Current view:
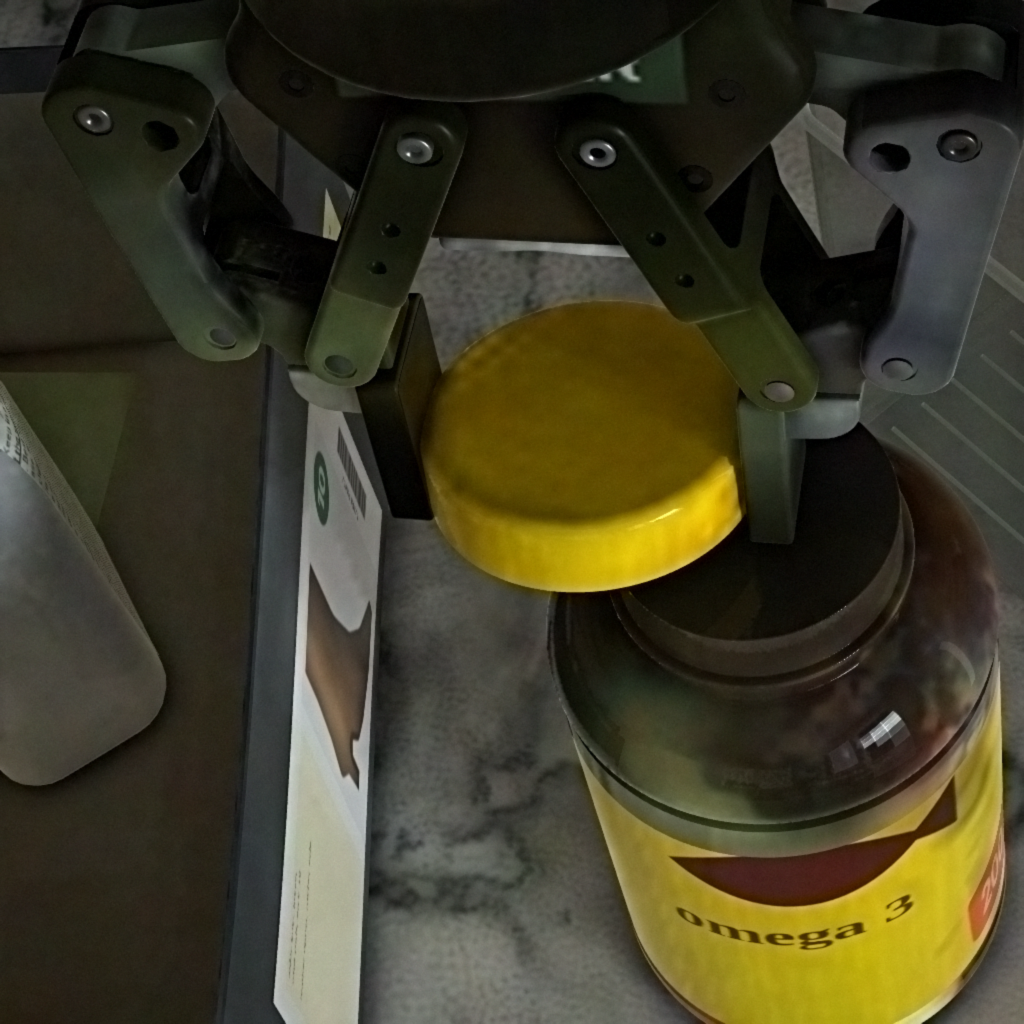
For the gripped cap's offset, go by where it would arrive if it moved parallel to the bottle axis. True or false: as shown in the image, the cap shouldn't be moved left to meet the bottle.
True
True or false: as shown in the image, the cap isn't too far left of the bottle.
False
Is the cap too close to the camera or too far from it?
Too far
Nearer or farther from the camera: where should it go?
nearer
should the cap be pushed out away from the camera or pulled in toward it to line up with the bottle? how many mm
pulled in toward the camera, 10 mm
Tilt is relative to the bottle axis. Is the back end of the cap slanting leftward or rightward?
It slants rightward.
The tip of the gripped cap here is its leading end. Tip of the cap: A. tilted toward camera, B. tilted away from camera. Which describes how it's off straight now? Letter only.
A
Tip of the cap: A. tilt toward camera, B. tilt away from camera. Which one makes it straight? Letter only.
B
